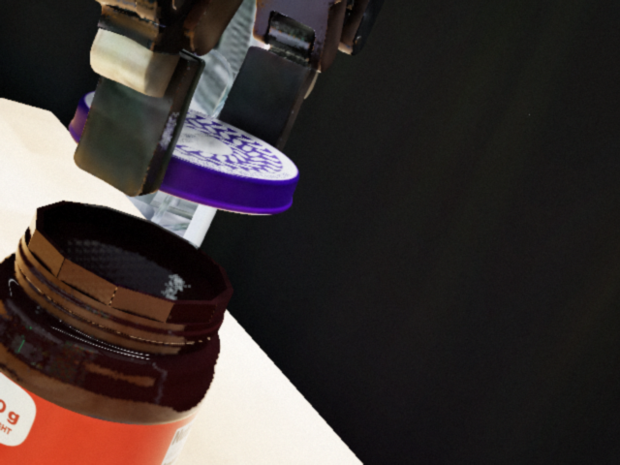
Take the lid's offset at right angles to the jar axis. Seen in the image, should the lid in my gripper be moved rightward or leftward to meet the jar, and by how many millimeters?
Leftward, 2.4 mm

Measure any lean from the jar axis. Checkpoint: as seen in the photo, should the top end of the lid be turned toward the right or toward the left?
right

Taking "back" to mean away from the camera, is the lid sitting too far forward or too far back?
too far back

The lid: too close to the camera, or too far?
Too far

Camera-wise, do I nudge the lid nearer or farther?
nearer
